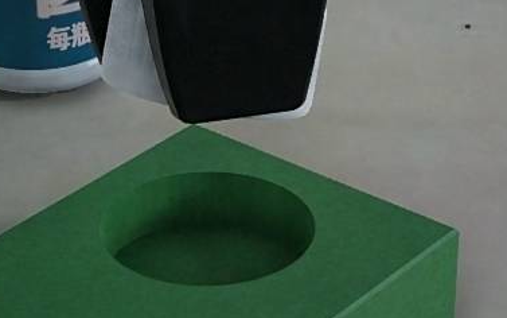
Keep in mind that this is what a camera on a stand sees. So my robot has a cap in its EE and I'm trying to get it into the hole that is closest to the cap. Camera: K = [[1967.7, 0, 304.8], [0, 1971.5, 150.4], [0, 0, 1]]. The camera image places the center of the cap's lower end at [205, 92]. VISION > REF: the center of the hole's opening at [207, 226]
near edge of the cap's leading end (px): [211, 114]
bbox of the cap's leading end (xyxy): [100, 67, 309, 120]
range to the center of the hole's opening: 34.6 cm
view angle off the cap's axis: 79 degrees
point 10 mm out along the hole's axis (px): [207, 176]
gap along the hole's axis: 0.0267 m
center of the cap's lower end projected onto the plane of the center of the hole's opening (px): [207, 227]
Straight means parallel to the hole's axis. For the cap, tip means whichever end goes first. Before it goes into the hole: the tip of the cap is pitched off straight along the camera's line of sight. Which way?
Toward the lens
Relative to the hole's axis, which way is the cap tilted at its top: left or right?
right
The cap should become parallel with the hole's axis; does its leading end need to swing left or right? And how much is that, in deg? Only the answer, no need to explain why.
10 degrees right
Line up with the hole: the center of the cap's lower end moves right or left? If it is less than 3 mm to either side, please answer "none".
none
